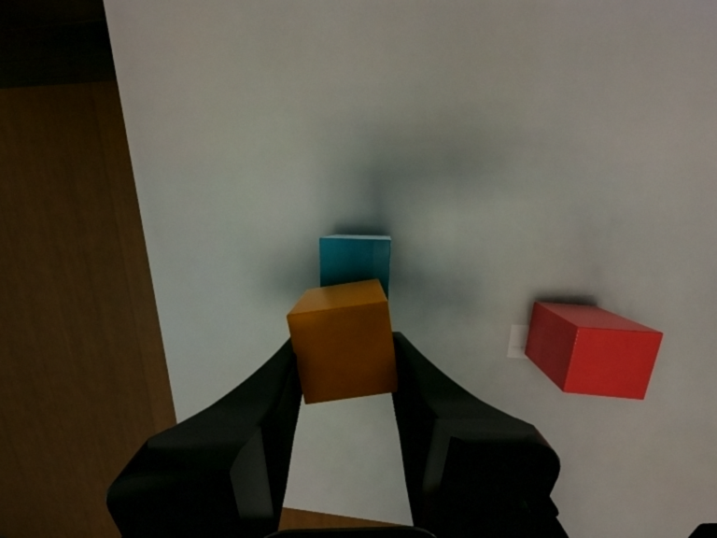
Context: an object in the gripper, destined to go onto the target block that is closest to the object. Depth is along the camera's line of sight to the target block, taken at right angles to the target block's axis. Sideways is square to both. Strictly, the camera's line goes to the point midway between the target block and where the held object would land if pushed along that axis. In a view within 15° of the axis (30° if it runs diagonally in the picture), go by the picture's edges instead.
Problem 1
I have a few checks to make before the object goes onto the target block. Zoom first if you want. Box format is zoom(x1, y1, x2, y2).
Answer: zoom(190, 210, 460, 480)
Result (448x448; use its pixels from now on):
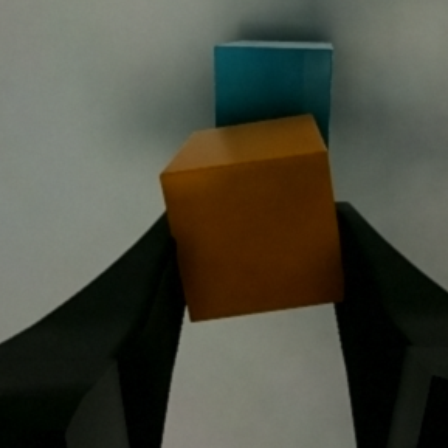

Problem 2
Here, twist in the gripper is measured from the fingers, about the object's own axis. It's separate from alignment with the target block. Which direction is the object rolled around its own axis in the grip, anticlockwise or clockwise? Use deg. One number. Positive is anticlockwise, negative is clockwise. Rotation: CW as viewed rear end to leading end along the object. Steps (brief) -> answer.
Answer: Across its leading end, its midline runs from [203, 186] to [319, 170]
Square in the fingers, that would run from [202, 177] to [320, 179]
So it's rolled about 10° anticlockwise
Final answer: 10

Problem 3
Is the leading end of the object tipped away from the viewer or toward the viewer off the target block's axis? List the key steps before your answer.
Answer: Leading end at [261, 178]
30 mm back along its center line: [257, 220]
If it were straight, that would be at [242, 222]
The difference has a component of 7.6 px toward the viewer
At about 3.39 px/mm, that's 7.6 / 3.39 = 2.2 mm
Its rear end leans asin(2.2 / 30) = 4° that way, so its leading end points away from the viewer
Final answer: away

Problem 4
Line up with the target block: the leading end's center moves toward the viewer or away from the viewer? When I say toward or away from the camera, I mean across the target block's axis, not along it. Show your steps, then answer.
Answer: Leading end at [261, 178], target block at [271, 106]
Gap along the axis ≈ 5.9 mm
Pushed straight on, it lands at [264, 171]
Its miss has a component of 61.6 px away from the viewer
Scale that way ≈ 2.71 px/mm
Offset = 61.6 / 2.71 = 22.7 mm
Final answer: toward

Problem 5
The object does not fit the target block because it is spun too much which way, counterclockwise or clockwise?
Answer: counterclockwise

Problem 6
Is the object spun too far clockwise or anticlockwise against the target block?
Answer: anticlockwise

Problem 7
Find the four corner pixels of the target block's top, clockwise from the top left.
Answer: [212, 45], [333, 48], [328, 165], [214, 158]

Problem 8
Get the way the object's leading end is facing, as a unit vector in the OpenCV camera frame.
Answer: [-0.01, -0.17, 0.98]

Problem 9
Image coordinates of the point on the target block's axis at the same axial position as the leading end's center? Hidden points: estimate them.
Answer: [268, 109]

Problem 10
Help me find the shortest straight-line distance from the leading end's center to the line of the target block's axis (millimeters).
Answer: 24.2 mm
